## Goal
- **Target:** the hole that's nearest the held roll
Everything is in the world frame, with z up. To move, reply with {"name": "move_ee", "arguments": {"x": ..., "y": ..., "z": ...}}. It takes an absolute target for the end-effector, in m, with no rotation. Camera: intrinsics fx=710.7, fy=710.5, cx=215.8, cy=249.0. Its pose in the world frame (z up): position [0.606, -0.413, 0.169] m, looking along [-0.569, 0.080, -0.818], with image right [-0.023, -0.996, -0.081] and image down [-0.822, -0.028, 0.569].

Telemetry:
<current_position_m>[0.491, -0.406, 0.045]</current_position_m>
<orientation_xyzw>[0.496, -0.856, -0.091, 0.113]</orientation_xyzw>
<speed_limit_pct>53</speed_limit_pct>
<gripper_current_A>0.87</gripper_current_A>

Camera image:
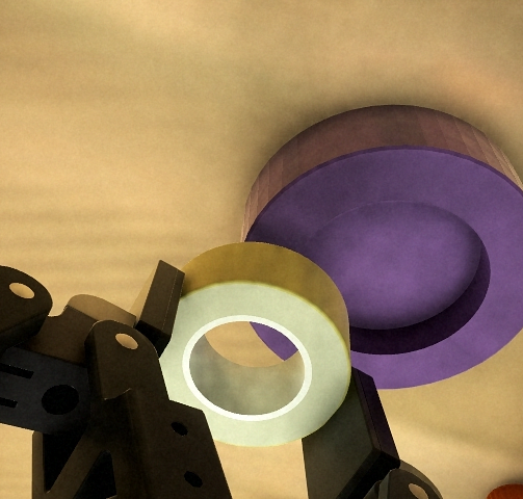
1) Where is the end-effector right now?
[0.491, -0.406, 0.045]
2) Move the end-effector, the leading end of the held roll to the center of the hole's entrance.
{"name": "move_ee", "arguments": {"x": 0.489, "y": -0.441, "z": 0.024}}
